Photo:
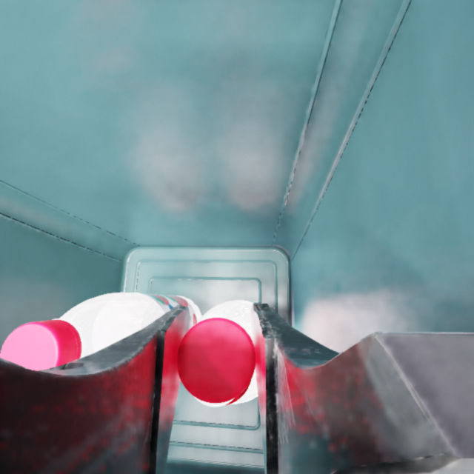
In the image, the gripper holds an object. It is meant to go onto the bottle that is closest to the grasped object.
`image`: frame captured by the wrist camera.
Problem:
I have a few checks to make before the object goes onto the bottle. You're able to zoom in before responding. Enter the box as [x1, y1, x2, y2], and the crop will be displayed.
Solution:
[120, 270, 320, 470]
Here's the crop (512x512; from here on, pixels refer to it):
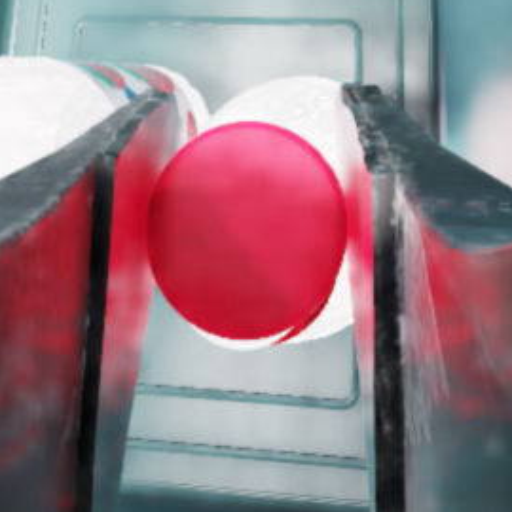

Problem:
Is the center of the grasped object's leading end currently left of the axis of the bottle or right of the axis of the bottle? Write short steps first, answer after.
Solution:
Leading end at [253, 220], bottle at [241, 270]
Gap along the axis ≈ 3.2 mm
Pushed straight on, it lands at [256, 216]
Its miss has a component of 14.3 px right
Scale that way ≈ 5.78 px/mm
Offset = 14.3 / 5.78 = 2.5 mm
Answer: right

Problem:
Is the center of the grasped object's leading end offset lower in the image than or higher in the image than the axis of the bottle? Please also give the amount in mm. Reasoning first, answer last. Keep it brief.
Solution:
Leading end at [253, 220], bottle at [241, 270]
Gap along the axis ≈ 3.2 mm
Pushed straight on, it lands at [256, 216]
Its miss has a component of 54.5 px up in the image
Scale that way ≈ 6.28 px/mm
Offset = 54.5 / 6.28 = 8.7 mm
Answer: higher, 8.7 mm

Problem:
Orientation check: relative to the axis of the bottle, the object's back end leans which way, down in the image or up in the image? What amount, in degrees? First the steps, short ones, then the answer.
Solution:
Leading end at [253, 220]
10 mm back along its center line: [247, 224]
If it were straight, that would be at [241, 231]
The difference has a component of 6.7 px up in the image
At about 6.9 px/mm, that's 6.7 / 6.9 = 1.0 mm
Its back end leans asin(1.0 / 10) = 6° that way, so its leading end points down in the image
Answer: up, 6 degrees
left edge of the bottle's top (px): [169, 268]
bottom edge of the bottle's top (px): [240, 352]
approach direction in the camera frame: [0.12, 0.22, 0.97]
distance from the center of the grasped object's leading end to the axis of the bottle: 9.0 mm
